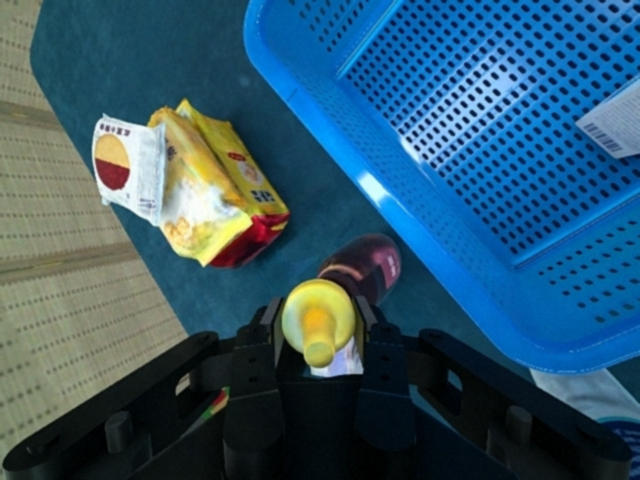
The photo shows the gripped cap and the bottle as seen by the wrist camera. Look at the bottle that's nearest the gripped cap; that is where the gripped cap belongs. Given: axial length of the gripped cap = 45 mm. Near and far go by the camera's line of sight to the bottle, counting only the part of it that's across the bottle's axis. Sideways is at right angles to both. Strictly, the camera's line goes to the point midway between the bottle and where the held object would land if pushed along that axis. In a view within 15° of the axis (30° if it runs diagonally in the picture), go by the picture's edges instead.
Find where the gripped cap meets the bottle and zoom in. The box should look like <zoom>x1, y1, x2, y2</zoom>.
<zoom>230, 240, 390, 400</zoom>
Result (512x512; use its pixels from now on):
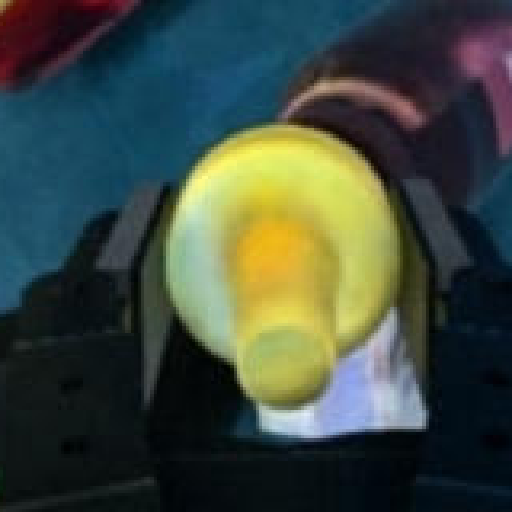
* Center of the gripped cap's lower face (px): (283, 230)
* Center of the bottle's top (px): (321, 196)
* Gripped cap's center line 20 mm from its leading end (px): (284, 281)
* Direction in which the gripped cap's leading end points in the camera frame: [-0.01, -0.14, 0.99]
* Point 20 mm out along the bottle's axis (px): (279, 235)
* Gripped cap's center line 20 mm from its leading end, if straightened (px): (231, 277)
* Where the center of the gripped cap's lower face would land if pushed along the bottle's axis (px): (320, 196)
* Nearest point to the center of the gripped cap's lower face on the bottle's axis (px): (285, 230)

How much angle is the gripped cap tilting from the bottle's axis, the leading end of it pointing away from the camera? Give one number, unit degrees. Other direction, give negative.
19

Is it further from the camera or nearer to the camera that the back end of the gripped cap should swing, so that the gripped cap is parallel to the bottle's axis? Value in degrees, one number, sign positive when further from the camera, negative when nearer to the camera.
19

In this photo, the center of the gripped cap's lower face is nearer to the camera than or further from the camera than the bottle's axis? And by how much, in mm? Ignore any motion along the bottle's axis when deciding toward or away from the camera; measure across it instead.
Further, 0.3 mm

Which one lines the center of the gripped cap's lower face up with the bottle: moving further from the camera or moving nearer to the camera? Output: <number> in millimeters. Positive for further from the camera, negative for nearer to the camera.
-0.3

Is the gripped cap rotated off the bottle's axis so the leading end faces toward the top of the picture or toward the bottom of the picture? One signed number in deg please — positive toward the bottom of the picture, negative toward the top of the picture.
-18

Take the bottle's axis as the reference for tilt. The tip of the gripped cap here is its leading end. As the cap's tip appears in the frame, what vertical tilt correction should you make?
Tip tilted down
